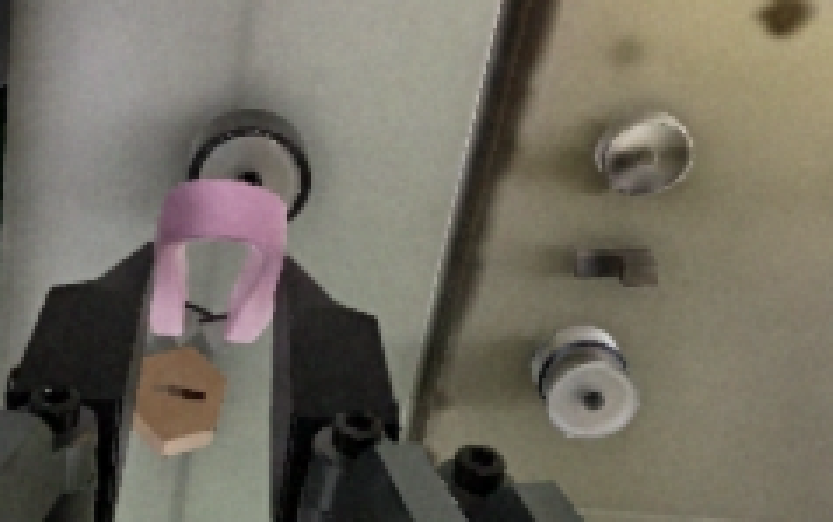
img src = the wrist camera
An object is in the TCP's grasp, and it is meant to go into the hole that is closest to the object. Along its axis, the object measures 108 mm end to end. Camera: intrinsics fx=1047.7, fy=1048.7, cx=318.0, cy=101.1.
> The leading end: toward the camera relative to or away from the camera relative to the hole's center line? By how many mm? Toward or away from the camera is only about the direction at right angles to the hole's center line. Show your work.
Leading end at (199, 348), hole at (179, 392)
Gap along the axis ≈ 33.7 mm
Pushed straight in, it lands at (188, 396)
Its miss has a component of 2.2 px toward the camera
Scale that way ≈ 3.72 px/mm
Offset = 2.2 / 3.72 = 0.6 mm
Answer: 0.6 mm toward
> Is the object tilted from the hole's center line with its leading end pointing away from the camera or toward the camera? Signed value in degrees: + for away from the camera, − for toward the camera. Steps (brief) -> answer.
If it were straight, the object would be seen about 22° from end-on
It's seen about 11° from end-on
Its tail end leans 22 - 11 = 11° toward the camera, so its leading end points away from the camera
Answer: +11
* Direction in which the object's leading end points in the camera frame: [-0.14, 0.40, 0.90]
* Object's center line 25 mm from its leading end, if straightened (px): (208, 305)
